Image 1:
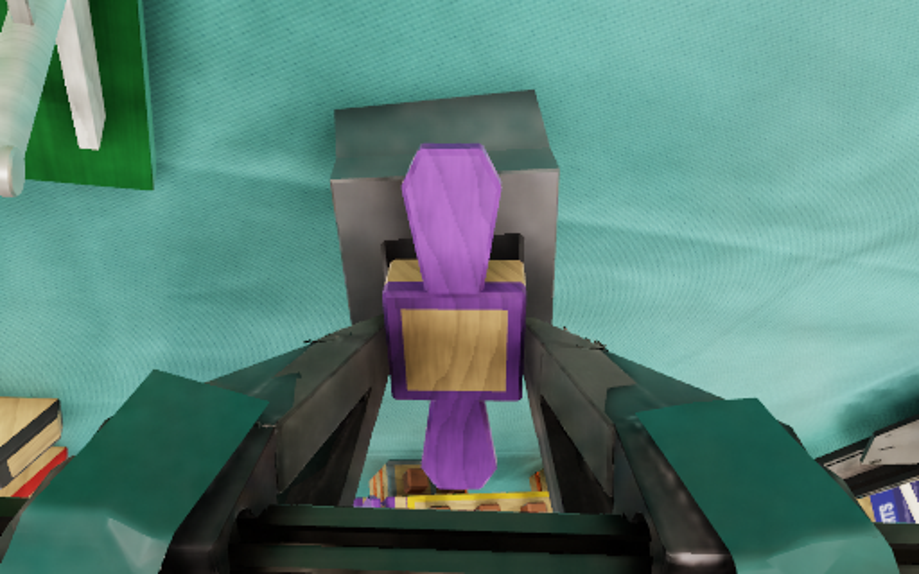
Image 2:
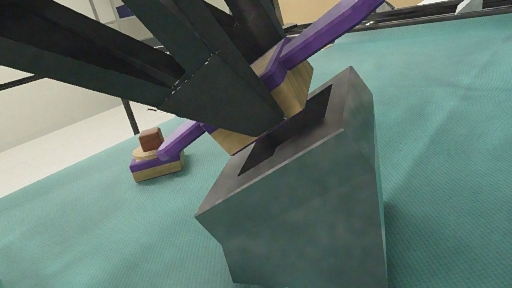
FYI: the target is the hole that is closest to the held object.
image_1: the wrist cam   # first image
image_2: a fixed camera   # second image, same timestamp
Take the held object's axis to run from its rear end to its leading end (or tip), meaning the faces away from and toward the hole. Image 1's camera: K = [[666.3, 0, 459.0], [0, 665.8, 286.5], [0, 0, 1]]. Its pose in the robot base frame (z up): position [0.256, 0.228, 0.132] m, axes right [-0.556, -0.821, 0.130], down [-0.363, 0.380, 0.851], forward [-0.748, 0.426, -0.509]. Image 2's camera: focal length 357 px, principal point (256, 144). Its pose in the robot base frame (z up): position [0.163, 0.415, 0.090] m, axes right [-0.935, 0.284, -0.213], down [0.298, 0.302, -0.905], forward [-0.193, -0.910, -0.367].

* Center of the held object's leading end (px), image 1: (458, 312)
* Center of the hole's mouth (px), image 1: (455, 297)
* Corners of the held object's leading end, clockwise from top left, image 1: (390, 257), (523, 257), (519, 362), (399, 361)
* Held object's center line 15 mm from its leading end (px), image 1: (455, 349)
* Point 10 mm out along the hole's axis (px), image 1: (456, 319)
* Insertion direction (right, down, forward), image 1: [-0.04, -0.53, 0.85]
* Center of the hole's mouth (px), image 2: (286, 128)
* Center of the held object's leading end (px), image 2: (274, 112)
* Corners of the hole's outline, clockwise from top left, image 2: (262, 130), (332, 82), (322, 125), (236, 178)
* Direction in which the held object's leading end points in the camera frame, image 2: [0.65, 0.70, 0.30]
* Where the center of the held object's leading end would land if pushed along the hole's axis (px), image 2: (287, 127)
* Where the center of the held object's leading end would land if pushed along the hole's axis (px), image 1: (456, 297)
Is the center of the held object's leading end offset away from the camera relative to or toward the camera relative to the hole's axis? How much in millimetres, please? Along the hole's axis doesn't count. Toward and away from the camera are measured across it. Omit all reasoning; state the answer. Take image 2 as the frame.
Away, 0.4 mm
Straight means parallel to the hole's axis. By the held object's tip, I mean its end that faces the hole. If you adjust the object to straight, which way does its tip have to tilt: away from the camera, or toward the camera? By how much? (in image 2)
Toward the camera, 4.5 degrees
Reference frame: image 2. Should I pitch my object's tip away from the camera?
No.
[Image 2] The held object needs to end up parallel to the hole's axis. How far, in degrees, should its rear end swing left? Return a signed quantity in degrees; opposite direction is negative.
-1.5
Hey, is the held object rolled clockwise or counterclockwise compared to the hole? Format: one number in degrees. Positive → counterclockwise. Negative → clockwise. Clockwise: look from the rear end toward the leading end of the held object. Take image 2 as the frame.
-1.0
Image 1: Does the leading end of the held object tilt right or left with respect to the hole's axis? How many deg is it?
Right, 4.7 degrees
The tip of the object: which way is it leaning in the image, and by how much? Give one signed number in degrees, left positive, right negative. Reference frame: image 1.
-4.7°
